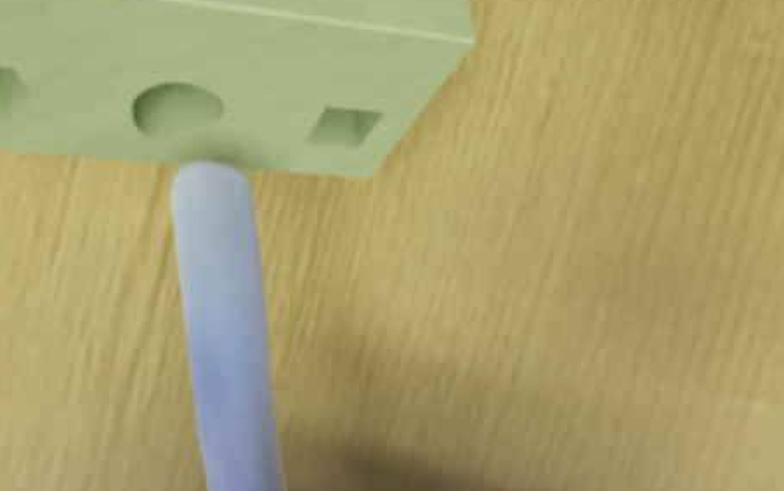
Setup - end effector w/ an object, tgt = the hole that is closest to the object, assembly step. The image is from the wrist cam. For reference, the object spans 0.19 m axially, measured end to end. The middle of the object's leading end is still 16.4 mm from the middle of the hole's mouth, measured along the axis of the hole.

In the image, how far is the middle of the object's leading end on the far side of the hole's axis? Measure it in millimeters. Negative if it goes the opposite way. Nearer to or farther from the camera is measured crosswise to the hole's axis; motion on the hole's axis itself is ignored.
-5.7
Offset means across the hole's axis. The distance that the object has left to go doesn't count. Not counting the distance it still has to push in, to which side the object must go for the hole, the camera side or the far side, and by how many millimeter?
To the far side, 5.7 mm.
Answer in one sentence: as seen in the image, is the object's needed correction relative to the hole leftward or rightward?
Its needed correction is leftward.
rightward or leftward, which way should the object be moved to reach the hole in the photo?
leftward
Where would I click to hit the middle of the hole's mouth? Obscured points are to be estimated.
(176, 112)
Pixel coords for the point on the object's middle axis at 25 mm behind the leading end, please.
(224, 305)
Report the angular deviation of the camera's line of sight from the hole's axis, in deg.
56
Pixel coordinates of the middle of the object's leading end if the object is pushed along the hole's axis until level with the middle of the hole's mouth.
(194, 90)
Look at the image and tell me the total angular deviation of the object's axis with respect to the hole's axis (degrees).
1
